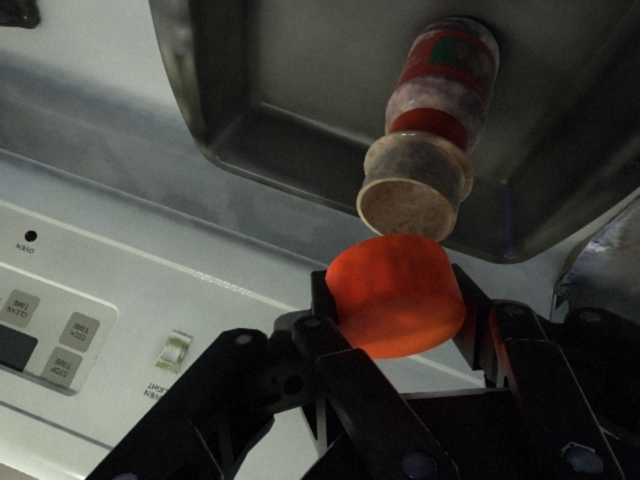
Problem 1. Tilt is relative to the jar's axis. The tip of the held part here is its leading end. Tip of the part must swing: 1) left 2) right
2

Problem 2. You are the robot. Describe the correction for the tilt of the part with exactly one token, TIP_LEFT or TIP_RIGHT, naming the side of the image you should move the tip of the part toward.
TIP_RIGHT

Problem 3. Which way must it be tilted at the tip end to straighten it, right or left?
right

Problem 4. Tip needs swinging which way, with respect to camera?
Toward the camera.

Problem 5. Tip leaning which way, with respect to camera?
Away from the camera.

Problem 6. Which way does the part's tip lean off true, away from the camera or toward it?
Away
